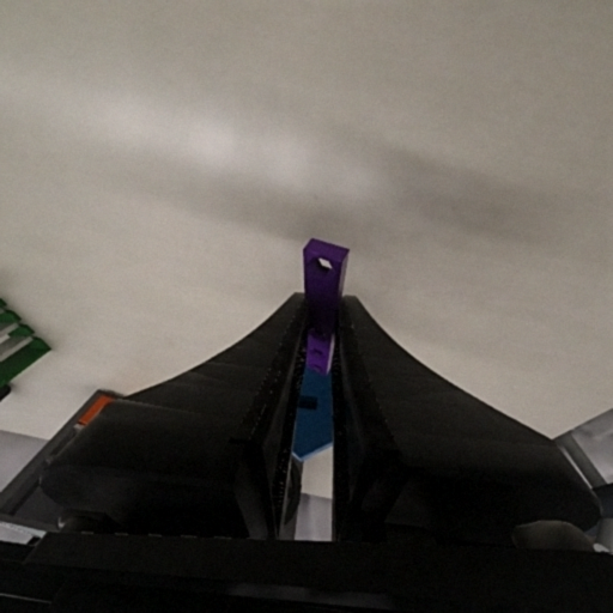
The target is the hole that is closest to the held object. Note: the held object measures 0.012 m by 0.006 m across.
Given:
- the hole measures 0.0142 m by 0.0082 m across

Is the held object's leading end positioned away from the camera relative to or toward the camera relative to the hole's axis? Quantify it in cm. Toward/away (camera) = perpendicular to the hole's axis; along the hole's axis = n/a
away, 0.89 cm
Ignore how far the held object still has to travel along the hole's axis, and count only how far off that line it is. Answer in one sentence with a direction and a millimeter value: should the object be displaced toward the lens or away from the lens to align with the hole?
It should be displaced 8.9 mm toward the lens.
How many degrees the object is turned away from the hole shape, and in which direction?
20° clockwise
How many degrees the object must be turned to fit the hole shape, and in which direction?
20° counterclockwise
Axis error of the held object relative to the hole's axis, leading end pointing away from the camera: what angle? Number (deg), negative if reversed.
2
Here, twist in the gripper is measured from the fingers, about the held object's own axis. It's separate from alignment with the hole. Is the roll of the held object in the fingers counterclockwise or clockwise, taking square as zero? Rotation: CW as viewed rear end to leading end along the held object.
clockwise
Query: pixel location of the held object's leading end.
[318, 367]
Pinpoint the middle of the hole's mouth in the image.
[306, 402]
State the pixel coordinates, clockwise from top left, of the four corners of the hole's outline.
[296, 394], [317, 397], [316, 409], [294, 407]
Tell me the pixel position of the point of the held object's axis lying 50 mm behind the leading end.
[321, 318]
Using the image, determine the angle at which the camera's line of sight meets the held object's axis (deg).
22 degrees
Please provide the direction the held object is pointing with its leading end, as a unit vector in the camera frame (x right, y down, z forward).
[0.02, 0.60, 0.80]
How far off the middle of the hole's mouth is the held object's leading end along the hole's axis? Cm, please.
Hard to tell from this far: probably 2.20 to 3.90 cm. A closer look would settle it.
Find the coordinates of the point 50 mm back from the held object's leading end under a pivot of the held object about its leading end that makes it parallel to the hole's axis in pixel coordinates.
[319, 315]
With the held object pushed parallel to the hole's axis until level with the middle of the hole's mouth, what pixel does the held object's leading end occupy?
[318, 388]
